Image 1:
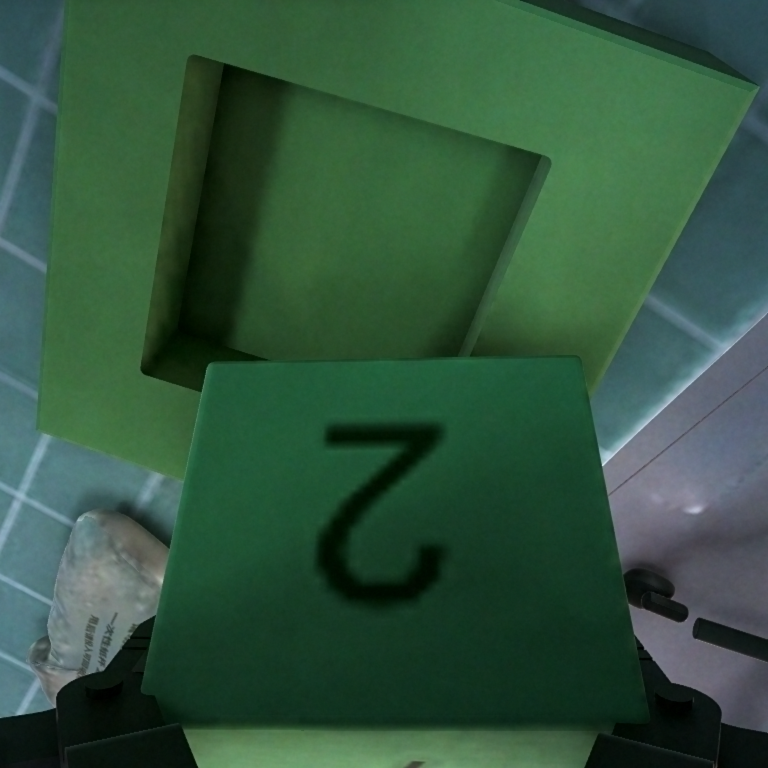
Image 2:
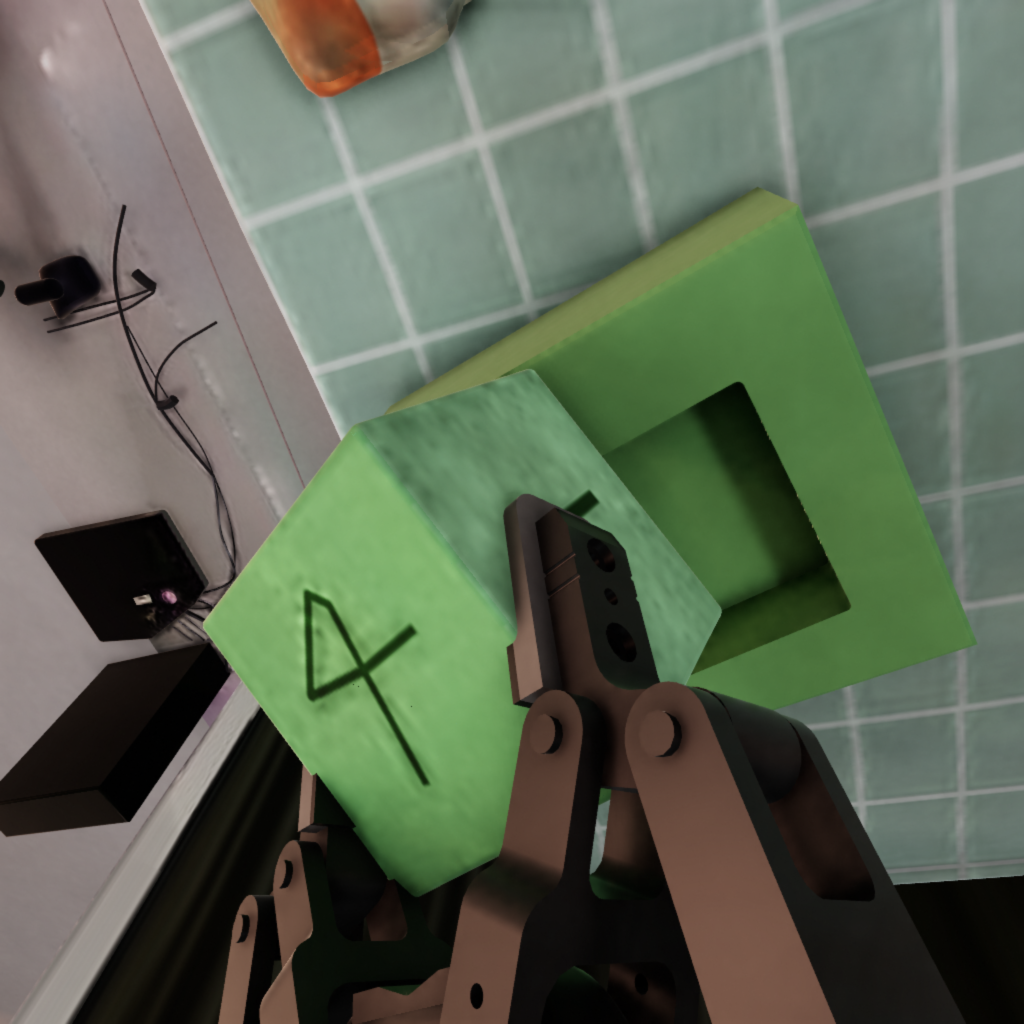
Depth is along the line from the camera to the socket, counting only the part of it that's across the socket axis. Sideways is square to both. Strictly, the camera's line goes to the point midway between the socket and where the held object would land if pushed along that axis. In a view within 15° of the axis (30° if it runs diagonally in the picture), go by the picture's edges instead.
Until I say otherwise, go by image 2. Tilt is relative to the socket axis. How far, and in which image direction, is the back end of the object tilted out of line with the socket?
21° to the left
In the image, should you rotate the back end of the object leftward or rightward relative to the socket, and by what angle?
Rightward, 21°
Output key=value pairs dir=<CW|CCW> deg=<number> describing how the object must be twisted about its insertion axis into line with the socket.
dir=CW deg=14
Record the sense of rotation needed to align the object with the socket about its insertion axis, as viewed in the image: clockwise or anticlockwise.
clockwise
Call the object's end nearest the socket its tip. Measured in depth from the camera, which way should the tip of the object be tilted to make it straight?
Toward the camera
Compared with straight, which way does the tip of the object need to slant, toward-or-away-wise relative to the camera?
Toward the camera
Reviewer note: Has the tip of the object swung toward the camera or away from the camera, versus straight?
The tip has swung 10° away from the camera.
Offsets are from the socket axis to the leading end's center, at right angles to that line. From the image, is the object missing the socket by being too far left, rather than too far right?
Yes
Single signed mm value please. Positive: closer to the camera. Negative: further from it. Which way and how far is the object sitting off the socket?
11
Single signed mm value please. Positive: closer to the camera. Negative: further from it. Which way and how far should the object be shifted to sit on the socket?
-11
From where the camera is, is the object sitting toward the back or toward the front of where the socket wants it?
front
